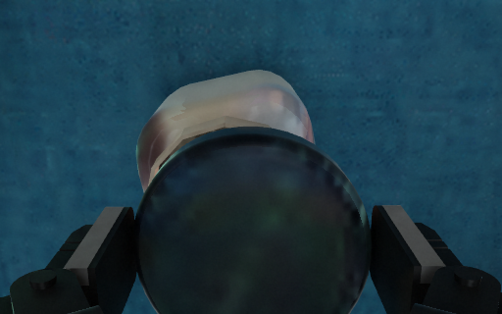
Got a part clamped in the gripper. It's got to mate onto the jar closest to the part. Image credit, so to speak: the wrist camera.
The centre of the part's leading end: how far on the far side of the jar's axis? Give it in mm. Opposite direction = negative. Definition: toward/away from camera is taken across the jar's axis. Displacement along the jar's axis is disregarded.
-5.3

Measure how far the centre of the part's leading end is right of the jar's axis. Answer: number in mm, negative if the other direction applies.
+7.5

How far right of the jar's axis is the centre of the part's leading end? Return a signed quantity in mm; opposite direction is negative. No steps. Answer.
+7.5

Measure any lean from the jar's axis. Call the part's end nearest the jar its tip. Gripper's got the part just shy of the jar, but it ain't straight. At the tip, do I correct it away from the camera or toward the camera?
Toward

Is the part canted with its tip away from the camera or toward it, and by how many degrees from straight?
Tip away from the camera, 2°

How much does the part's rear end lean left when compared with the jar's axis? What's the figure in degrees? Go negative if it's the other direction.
0

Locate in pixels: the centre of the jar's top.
(229, 205)

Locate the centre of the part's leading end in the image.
(250, 237)

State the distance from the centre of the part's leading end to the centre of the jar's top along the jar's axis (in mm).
35.5

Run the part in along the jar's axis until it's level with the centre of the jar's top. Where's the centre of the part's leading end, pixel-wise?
(250, 192)

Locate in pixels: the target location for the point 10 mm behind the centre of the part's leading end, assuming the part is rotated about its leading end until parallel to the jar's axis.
(250, 254)

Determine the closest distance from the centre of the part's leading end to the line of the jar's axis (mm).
9.2
